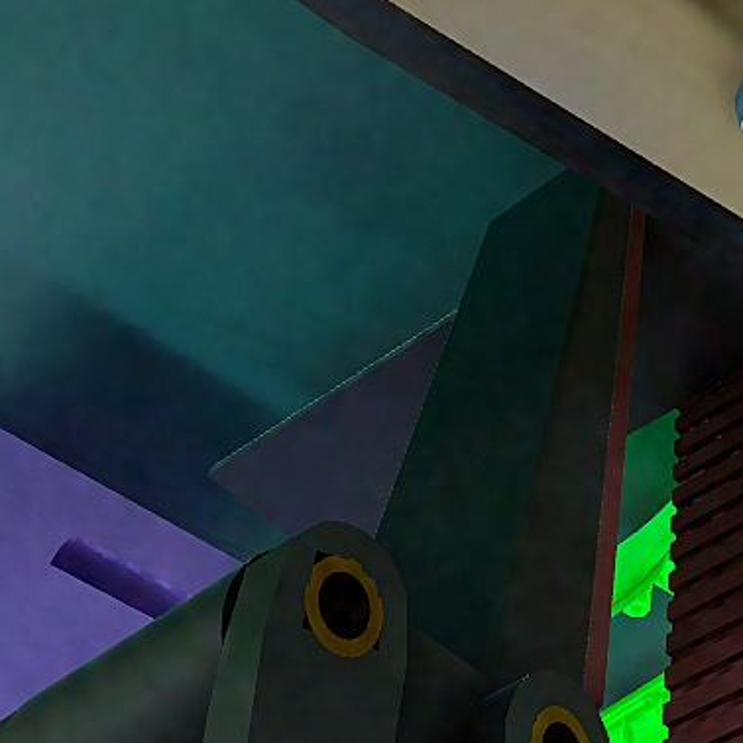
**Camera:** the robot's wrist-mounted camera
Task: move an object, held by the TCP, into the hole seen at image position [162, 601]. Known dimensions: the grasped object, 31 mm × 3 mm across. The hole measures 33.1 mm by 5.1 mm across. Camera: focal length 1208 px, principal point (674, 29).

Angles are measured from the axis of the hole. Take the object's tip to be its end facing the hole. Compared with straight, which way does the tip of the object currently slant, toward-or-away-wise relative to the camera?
Toward the camera
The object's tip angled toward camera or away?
toward
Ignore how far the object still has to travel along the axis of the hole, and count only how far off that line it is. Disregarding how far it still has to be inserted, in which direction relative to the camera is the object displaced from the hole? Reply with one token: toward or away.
away
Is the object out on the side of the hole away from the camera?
Yes
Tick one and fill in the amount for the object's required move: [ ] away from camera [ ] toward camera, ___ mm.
Toward camera, 19.6 mm
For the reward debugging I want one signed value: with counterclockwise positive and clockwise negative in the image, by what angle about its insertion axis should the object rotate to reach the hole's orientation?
2°
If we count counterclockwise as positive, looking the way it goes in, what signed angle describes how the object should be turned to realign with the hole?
2°
